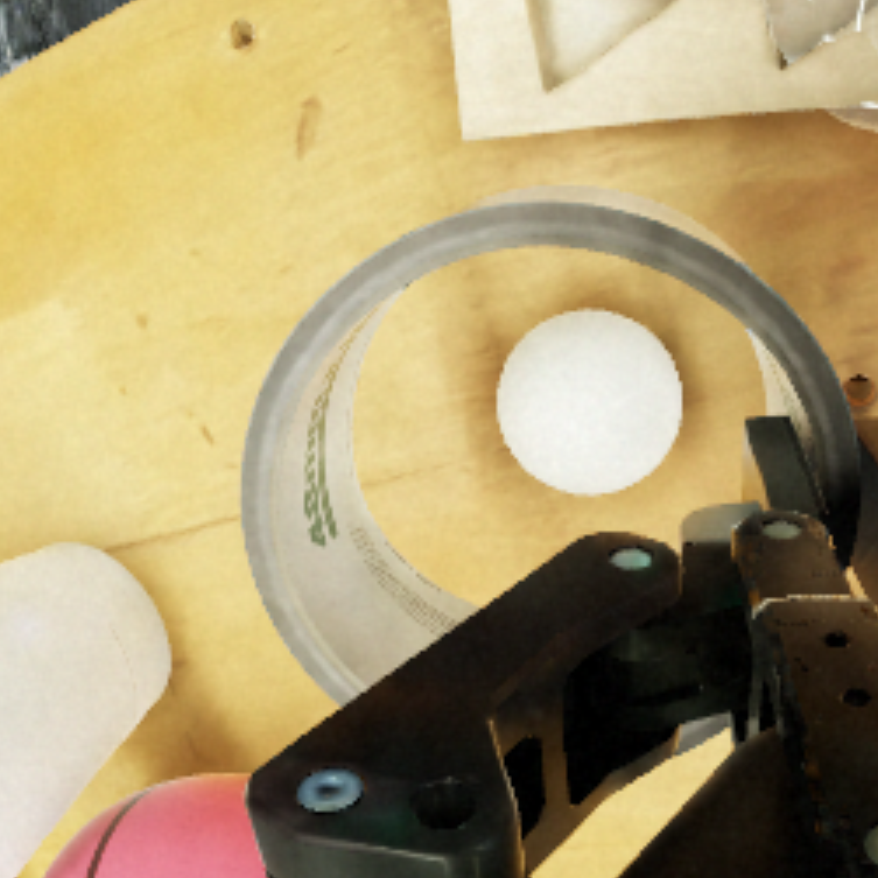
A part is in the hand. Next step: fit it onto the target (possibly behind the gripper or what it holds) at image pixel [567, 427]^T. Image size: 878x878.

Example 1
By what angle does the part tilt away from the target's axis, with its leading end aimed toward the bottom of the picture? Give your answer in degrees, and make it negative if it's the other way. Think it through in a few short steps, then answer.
Leading end at [554, 426]
30 mm back along its center line: [544, 475]
If it were straight, that would be at [506, 478]
The difference has a component of 4.3 px toward the top of the picture
At about 5.94 px/mm, that's 4.3 / 5.94 = 0.7 mm
Its tail end leans asin(0.7 / 30) = 1° that way, so its leading end points toward the bottom of the picture
Answer: 1
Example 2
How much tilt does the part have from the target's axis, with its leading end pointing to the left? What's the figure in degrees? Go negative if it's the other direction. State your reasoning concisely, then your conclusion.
Leading end at [554, 426]
30 mm back along its center line: [544, 475]
If it were straight, that would be at [506, 478]
The difference has a component of 37.6 px to the right
At about 6.04 px/mm, that's 37.6 / 6.04 = 6.2 mm
Its tail end leans asin(6.2 / 30) = 12° that way, so its leading end points to the left
Answer: 12
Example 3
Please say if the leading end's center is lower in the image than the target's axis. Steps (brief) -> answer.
Leading end at [554, 426], target at [567, 427]
Gap along the axis ≈ 14.3 mm
Pushed straight on, it lands at [572, 406]
Its miss has a component of 21.6 px toward the top of the picture
Scale that way ≈ 4.85 px/mm
Offset = 21.6 / 4.85 = 4.5 mm
Answer: No
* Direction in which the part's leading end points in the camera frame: [-0.02, -0.24, 0.97]
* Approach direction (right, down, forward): [0.19, -0.26, 0.95]
